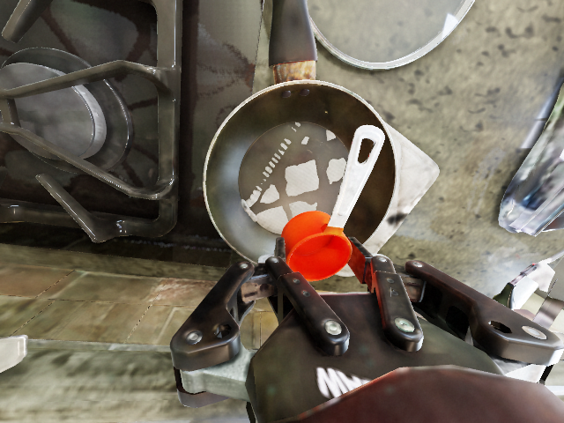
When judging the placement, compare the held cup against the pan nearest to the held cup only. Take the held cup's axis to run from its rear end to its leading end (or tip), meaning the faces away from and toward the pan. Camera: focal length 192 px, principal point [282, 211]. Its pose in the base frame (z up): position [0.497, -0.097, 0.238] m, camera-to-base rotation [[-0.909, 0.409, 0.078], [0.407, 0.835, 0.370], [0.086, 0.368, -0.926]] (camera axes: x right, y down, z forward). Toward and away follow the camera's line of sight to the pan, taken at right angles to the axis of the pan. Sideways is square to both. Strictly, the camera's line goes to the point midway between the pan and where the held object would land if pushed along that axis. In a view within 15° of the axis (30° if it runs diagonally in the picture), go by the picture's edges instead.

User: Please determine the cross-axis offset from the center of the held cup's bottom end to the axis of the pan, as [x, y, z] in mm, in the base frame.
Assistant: [-12.2, -24.4, 0.0]
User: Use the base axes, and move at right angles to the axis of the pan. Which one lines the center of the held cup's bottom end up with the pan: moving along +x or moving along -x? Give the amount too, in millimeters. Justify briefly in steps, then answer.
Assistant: Move right ≈ 14.0 mm, along [-1.00, -0.08, 0.00]
Move to the far side ≈ -23.4 mm, along [-0.08, 1.00, 0.00]
x: 14.0 × -1.0 + -23.4 × -0.08 = -12.1 mm
=> 12.1 mm -x
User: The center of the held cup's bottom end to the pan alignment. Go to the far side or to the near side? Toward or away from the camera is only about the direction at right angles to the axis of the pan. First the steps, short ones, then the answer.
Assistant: Leading end at [308, 233], pan at [303, 193]
Gap along the axis ≈ 35.9 mm
Pushed straight in, it lands at [301, 217]
Its miss has a component of 20.2 px to the far side
Scale that way ≈ 0.86 px/mm
Offset = 20.2 / 0.86 = 23.5 mm
=> Near side
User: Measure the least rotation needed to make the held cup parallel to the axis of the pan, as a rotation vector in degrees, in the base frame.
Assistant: [12, 0, 0]
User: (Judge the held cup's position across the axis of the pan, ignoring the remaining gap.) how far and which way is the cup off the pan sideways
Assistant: 14.0 mm left
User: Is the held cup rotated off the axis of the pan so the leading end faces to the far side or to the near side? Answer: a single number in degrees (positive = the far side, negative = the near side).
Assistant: -12
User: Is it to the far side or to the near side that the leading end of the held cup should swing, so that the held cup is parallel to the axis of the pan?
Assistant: Far side
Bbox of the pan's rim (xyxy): [205, 83, 394, 270]
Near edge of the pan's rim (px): [253, 97]
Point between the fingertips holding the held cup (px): [313, 245]
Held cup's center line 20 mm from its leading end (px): [314, 248]
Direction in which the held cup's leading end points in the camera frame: [-0.17, -0.54, 0.82]
